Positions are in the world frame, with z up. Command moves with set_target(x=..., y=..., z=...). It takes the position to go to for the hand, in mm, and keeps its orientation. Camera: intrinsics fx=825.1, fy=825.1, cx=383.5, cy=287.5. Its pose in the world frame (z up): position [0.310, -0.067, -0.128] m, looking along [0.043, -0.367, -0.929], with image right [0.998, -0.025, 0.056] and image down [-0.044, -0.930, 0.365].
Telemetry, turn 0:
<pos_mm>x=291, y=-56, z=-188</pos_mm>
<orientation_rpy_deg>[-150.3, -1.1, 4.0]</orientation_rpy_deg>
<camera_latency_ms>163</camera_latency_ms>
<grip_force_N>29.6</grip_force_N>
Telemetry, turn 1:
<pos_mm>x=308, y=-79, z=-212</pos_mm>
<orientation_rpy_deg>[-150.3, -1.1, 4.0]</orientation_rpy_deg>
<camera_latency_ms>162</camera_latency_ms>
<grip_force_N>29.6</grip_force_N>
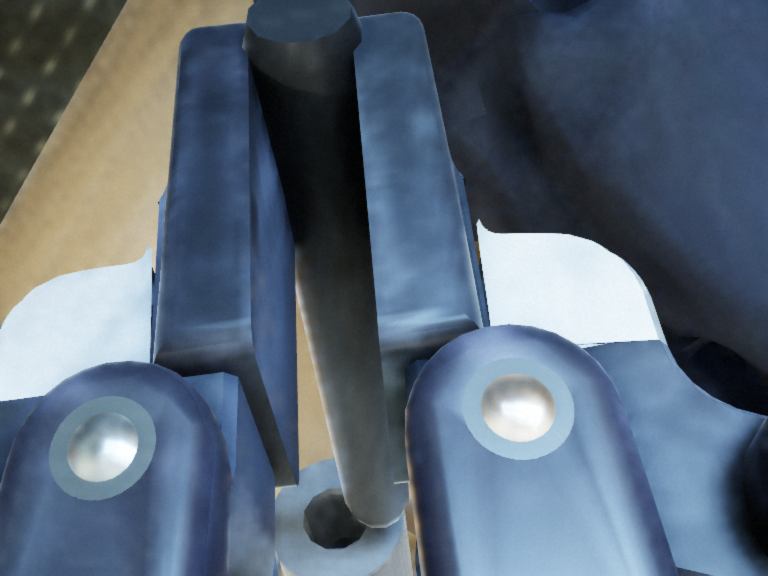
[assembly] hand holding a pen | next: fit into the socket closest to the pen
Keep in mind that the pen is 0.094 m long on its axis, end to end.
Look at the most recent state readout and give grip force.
29.6 N
